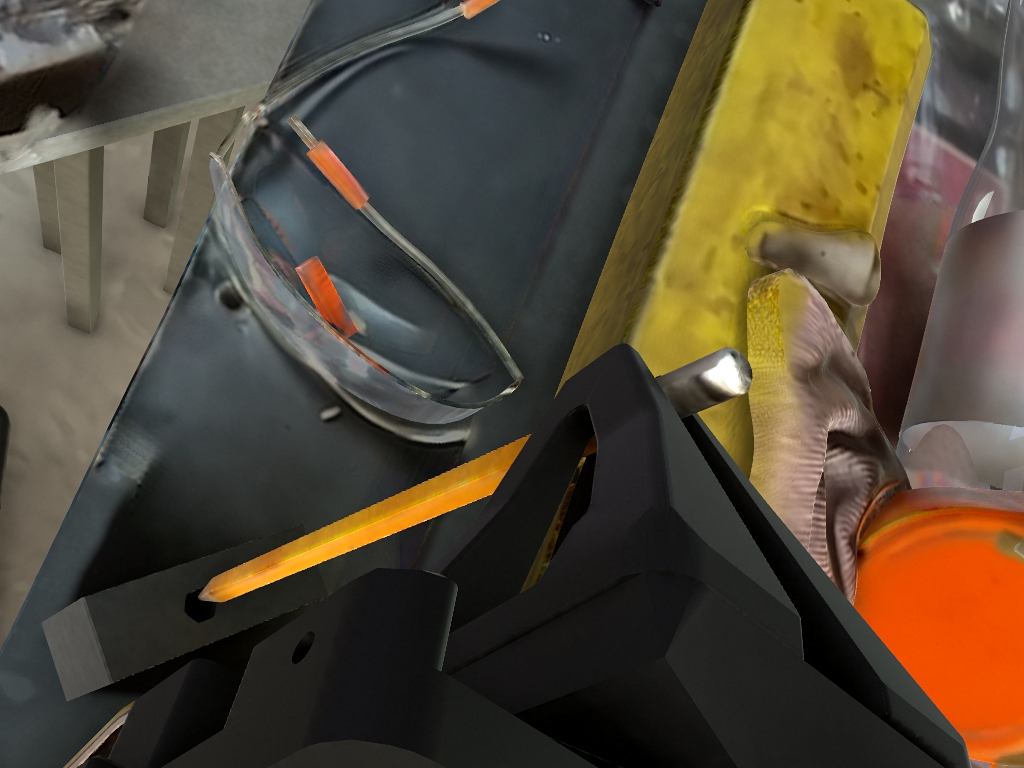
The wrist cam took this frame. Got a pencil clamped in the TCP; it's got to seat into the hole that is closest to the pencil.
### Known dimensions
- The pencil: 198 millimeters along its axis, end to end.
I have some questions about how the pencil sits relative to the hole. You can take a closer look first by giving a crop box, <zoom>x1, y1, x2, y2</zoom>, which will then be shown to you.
<zoom>160, 530, 270, 640</zoom>
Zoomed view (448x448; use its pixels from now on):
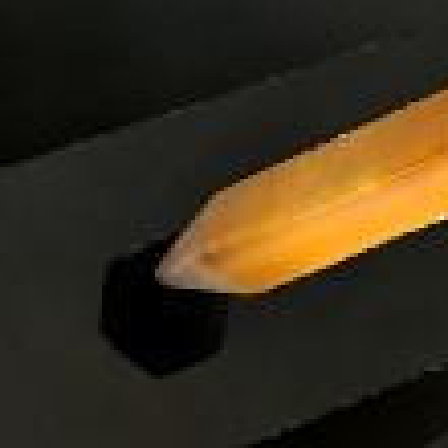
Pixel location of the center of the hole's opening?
(165, 305)
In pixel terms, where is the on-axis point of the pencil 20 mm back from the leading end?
(277, 226)
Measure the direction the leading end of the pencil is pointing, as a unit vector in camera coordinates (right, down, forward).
[-0.62, 0.32, 0.71]
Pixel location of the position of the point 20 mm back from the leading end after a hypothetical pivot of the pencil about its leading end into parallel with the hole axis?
(277, 219)
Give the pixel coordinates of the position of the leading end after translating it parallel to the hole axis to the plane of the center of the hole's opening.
(149, 281)
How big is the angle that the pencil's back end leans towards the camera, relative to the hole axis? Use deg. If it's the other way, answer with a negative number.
1
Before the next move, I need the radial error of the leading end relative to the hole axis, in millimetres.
2
